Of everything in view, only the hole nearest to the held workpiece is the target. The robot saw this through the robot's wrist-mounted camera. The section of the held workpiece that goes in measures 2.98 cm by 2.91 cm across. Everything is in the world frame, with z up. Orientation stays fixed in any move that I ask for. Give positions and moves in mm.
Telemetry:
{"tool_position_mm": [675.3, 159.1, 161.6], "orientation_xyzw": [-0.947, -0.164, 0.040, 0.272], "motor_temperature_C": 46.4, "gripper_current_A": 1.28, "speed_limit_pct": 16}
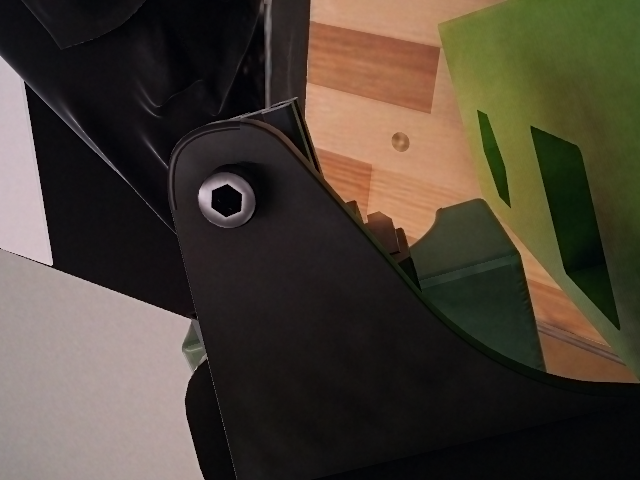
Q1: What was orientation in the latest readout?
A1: [-0.947, -0.164, 0.040, 0.272]
